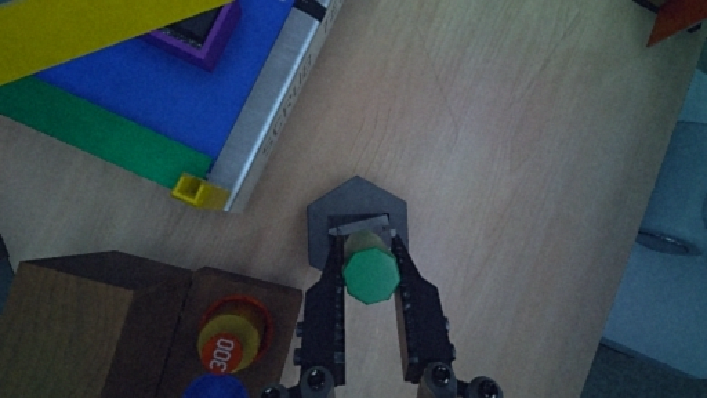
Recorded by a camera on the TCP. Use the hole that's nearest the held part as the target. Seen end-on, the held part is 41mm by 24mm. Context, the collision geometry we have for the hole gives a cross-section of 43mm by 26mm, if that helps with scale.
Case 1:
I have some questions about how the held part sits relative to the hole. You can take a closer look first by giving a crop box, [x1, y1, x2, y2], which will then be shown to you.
[290, 150, 490, 350]
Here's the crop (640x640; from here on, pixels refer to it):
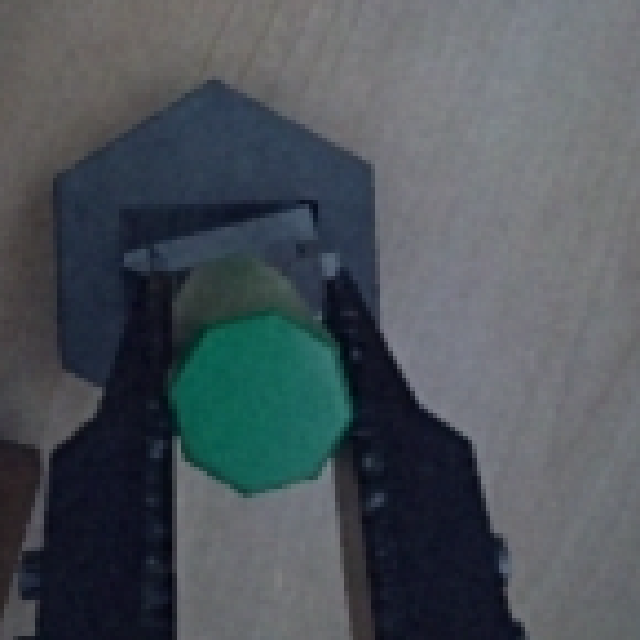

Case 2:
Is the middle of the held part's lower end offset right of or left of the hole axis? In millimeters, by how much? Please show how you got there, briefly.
Leading end at [227, 283], hole at [221, 264]
Gap along the axis ≈ 4.9 mm
Pushed straight in, it lands at [224, 282]
Its miss has a component of 2.1 px right
Scale that way ≈ 4.6 px/mm
Offset = 2.1 / 4.6 = 0.5 mm
So: right, 0.5 mm

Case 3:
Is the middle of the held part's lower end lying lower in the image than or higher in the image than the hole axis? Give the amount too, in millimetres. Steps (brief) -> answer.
Leading end at [227, 283], hole at [221, 264]
Gap along the axis ≈ 4.9 mm
Pushed straight in, it lands at [224, 282]
Its miss has a component of 17.3 px down in the image
Scale that way ≈ 4.71 px/mm
Offset = 17.3 / 4.71 = 3.7 mm
So: lower, 3.7 mm

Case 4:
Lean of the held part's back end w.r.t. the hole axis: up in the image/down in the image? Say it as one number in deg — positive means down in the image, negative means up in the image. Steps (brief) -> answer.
Leading end at [227, 283]
50 mm back along its center line: [238, 318]
If it were straight, that would be at [277, 301]
The difference has a component of 16.1 px down in the image
At about 6.03 px/mm, that's 16.1 / 6.03 = 2.7 mm
Its back end leans asin(2.7 / 50) = 3° that way, so its leading end points up in the image
So: 3

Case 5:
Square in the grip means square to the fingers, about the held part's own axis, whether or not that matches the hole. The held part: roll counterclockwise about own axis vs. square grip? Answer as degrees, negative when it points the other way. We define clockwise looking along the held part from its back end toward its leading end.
13

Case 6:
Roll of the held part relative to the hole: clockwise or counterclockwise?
counterclockwise

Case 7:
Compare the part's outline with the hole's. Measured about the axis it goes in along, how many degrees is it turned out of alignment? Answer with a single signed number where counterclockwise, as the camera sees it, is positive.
+12 degrees

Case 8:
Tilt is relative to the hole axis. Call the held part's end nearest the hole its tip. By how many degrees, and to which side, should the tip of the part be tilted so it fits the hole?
7° to the left

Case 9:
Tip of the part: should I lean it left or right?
Left.
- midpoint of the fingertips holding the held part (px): [244, 276]
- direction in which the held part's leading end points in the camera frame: [-0.02, -0.01, 1.00]
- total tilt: 8°
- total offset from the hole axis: 3.7 mm
